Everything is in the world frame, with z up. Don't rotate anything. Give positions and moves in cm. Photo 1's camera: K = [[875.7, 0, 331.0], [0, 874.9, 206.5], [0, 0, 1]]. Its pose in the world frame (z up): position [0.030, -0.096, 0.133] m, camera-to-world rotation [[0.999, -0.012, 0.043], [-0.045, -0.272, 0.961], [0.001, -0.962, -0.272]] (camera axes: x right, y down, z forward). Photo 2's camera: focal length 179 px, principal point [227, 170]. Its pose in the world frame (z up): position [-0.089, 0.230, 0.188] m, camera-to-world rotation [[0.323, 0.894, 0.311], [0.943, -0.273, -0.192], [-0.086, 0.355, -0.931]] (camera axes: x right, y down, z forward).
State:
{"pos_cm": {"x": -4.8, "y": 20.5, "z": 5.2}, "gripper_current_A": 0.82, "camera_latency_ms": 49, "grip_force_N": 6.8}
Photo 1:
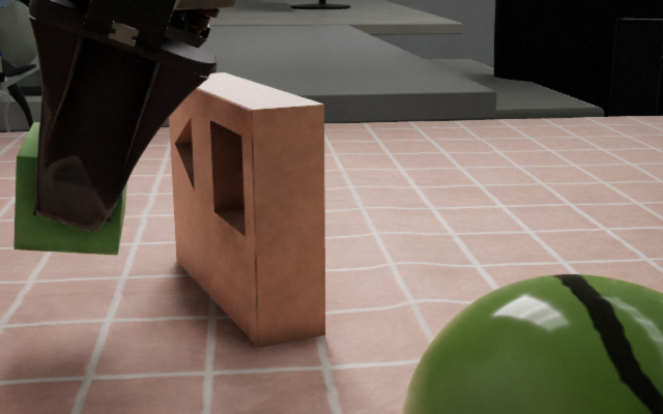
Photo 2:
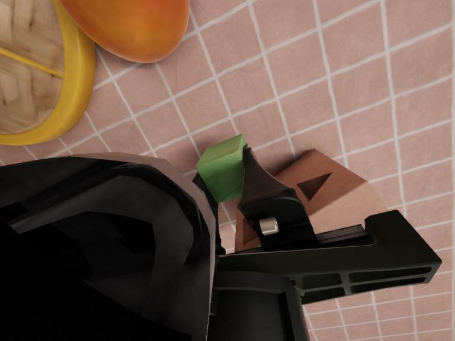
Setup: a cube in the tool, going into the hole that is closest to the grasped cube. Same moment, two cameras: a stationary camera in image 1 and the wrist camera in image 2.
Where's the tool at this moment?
{"x": -4.8, "y": 20.5, "z": 5.2}
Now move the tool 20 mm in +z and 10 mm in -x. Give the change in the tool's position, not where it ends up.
{"x": -1.0, "y": 0.0, "z": 2.0}
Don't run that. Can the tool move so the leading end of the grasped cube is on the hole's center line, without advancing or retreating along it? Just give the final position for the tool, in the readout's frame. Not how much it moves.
{"x": -4.5, "y": 19.8, "z": 5.5}
